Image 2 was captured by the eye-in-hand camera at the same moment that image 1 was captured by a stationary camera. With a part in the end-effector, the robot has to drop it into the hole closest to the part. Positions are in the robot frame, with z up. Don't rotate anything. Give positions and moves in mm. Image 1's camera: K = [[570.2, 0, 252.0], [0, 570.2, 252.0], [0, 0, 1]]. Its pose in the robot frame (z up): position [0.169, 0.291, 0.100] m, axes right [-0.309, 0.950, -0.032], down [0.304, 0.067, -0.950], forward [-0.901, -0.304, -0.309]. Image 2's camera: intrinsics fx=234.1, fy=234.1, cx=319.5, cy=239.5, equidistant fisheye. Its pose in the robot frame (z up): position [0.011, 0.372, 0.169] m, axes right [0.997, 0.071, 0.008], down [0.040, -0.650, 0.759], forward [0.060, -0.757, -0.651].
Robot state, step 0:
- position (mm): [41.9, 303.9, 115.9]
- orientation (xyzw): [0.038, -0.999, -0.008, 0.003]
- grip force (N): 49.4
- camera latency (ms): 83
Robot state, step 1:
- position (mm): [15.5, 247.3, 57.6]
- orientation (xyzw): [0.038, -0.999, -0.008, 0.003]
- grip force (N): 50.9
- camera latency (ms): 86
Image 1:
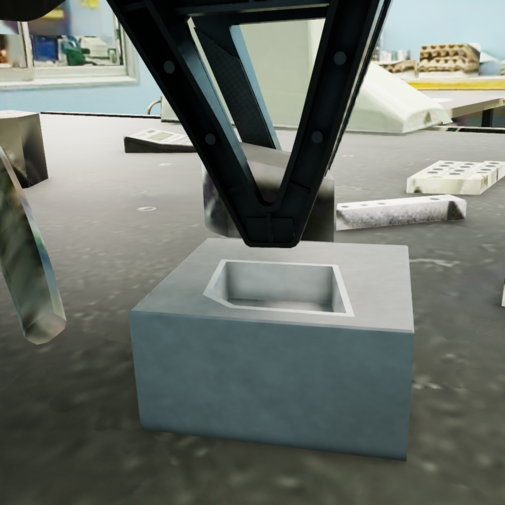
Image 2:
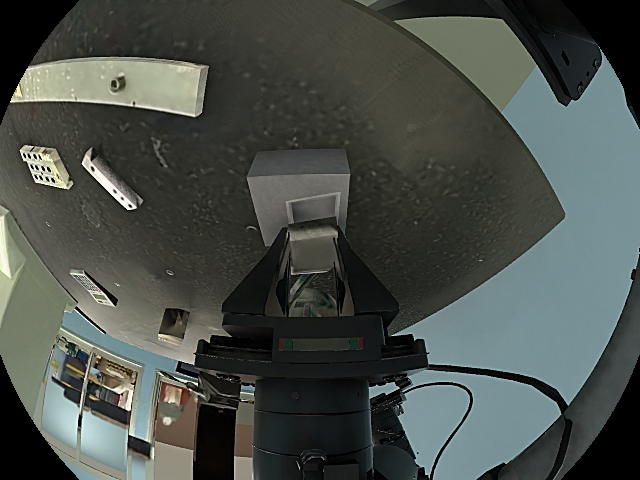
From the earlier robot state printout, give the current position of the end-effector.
[15.5, 247.3, 57.6]

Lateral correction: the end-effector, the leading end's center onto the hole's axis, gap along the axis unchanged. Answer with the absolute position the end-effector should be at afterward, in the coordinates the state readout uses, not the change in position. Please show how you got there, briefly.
Now at [15.5, 247.3, 57.6]
Move by [0.2, 2.2, 0.0]
x: 15.5 + 0.2 = 15.7
y: 247.3 + 2.2 = 249.5
z: 57.6 + 0.0 = 57.6
Answer: [15.7, 249.5, 57.6]

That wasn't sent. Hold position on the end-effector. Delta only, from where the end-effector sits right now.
[0.0, 0.0, 0.0]

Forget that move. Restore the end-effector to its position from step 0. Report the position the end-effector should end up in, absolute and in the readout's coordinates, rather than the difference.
[41.9, 303.9, 115.9]
